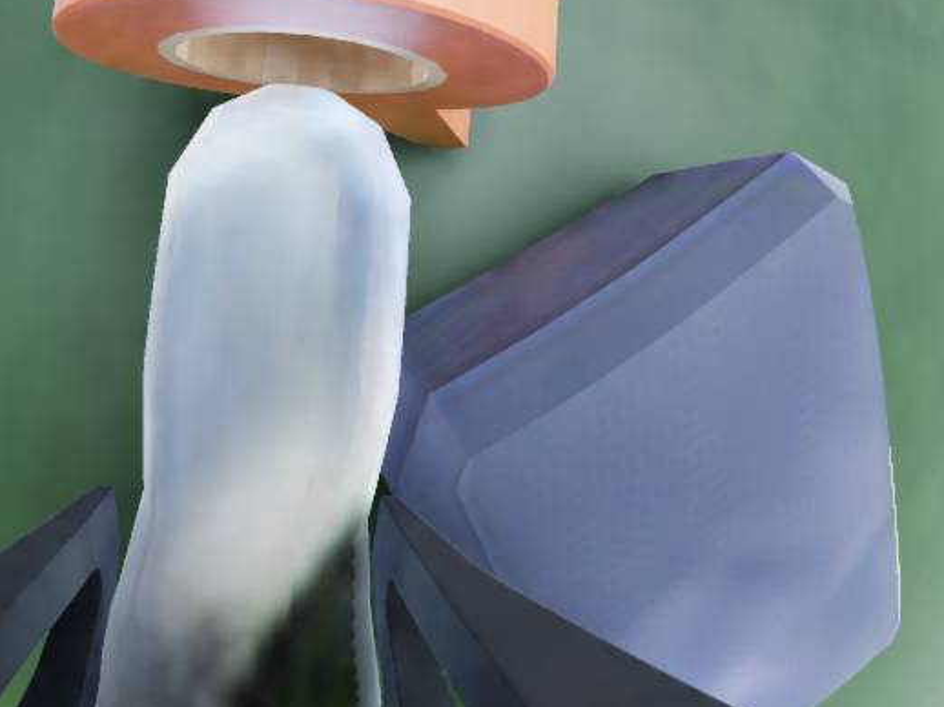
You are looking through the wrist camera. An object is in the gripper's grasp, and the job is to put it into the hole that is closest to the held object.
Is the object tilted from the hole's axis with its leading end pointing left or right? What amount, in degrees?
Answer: 0 degrees
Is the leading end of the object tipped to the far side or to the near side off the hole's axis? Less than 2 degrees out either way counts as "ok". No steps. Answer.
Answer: ok
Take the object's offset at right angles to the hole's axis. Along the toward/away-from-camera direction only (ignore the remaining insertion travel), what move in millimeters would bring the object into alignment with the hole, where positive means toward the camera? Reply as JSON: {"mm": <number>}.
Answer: {"mm": 2}
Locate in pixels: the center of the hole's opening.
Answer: (301, 65)
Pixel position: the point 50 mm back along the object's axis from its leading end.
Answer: (263, 431)
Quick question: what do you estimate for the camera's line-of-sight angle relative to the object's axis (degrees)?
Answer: 81 degrees
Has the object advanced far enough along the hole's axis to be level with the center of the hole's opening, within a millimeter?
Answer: no
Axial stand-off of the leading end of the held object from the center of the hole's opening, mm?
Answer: 3 mm
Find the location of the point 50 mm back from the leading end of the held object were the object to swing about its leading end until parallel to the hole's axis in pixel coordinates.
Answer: (263, 433)
